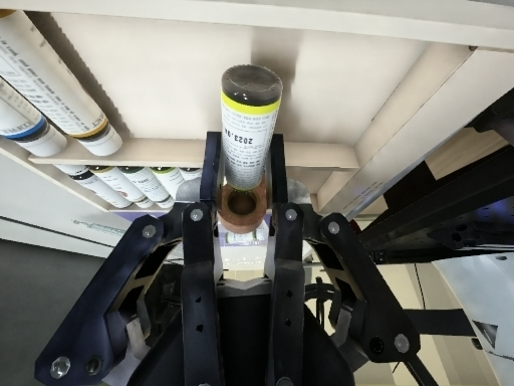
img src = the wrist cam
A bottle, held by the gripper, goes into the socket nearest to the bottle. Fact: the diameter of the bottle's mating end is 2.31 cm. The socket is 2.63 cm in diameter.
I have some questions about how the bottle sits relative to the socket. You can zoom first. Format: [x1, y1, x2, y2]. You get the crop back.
[80, 0, 320, 240]
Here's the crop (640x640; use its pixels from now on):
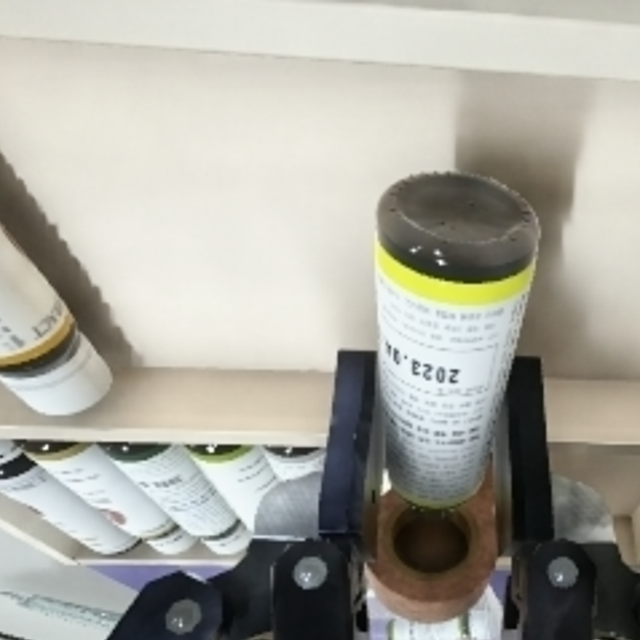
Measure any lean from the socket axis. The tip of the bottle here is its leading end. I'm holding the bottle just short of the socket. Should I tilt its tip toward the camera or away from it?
Away from the camera.
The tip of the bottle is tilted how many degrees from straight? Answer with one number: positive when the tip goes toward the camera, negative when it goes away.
+4°
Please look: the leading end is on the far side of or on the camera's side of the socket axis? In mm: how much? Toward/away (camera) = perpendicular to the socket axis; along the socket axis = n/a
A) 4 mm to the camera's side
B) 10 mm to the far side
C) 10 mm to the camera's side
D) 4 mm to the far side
A
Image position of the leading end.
(433, 492)
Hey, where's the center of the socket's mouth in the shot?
(431, 535)
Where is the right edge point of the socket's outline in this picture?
(471, 538)
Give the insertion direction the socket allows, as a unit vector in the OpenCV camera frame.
[-0.10, 0.47, 0.88]
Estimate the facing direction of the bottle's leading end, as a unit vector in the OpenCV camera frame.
[-0.12, 0.52, 0.84]
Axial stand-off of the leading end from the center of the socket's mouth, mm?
34 mm
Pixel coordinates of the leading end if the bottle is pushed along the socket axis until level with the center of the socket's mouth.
(429, 546)
